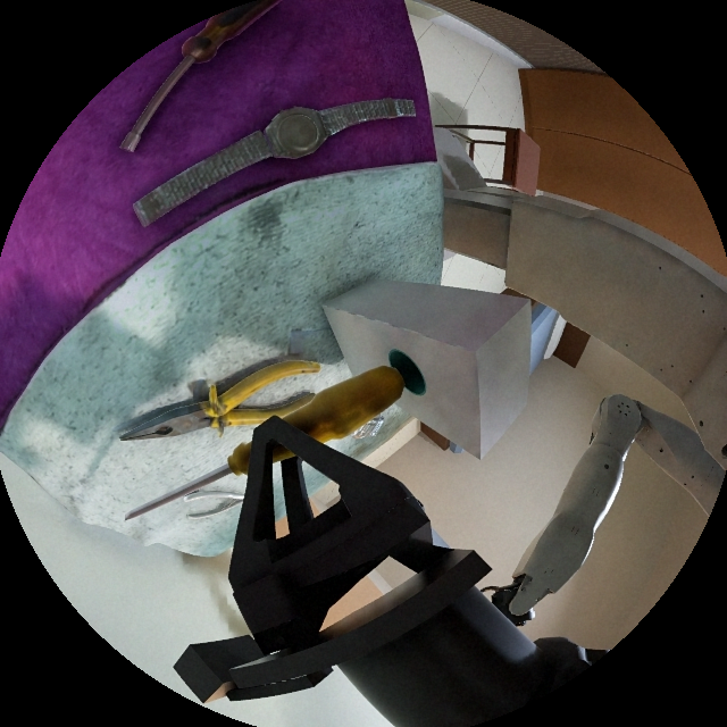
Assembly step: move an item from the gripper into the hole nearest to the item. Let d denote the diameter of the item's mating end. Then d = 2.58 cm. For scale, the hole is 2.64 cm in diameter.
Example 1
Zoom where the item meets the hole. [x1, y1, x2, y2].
[260, 310, 470, 520]
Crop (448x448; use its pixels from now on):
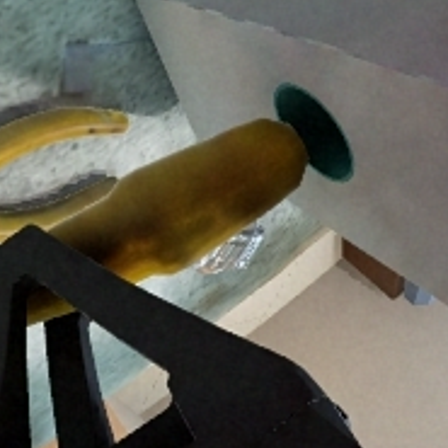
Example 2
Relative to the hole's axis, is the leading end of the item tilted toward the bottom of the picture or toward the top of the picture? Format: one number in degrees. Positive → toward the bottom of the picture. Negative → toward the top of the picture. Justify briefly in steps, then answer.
Leading end at [297, 141]
50 mm back along its center line: [114, 243]
If it were straight, that would be at [124, 265]
The difference has a component of 24.5 px toward the top of the picture
At about 4.41 px/mm, that's 24.5 / 4.41 = 5.6 mm
Its rear end leans asin(5.6 / 50) = 6° that way, so its leading end points toward the bottom of the picture
Final answer: +6
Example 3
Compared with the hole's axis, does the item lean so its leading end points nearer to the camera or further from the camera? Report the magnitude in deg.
11° nearer
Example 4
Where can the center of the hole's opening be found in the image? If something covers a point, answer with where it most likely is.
[312, 134]
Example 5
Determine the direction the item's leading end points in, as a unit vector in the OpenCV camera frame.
[0.87, -0.48, 0.12]
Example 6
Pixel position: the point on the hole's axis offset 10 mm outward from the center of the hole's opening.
[281, 157]
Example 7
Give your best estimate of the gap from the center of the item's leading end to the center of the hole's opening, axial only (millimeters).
4.3
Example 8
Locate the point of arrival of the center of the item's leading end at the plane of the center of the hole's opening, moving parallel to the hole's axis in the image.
[310, 132]
